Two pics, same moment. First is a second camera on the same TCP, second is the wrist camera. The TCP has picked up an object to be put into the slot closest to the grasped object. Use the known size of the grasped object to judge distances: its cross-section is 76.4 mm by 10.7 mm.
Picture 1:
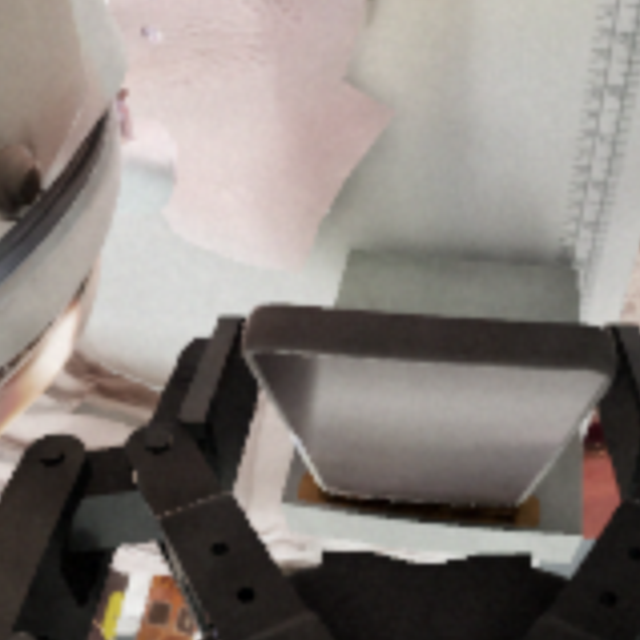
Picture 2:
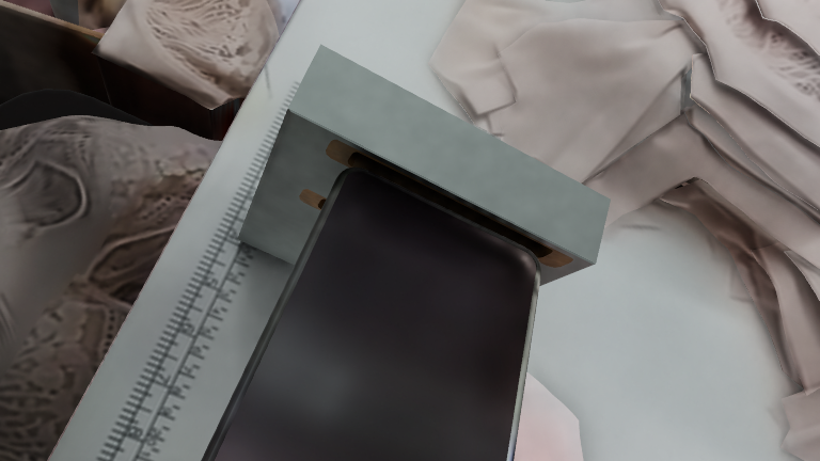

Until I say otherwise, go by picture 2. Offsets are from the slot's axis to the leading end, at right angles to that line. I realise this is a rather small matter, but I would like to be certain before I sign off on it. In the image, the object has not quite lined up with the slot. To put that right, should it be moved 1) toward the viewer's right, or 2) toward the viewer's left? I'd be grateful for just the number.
1
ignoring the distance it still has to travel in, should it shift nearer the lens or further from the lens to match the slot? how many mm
nearer the lens, 3.6 mm
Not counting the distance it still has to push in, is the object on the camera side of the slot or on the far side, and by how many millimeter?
On the far side, 3.6 mm.
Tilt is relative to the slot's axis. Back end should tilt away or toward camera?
away
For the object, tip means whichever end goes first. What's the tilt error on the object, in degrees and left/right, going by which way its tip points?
2° left
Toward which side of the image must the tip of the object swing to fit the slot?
Right
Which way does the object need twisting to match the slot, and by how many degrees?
Clockwise, 3°
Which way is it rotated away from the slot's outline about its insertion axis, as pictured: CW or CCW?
CCW
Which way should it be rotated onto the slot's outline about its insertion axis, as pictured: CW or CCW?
CW
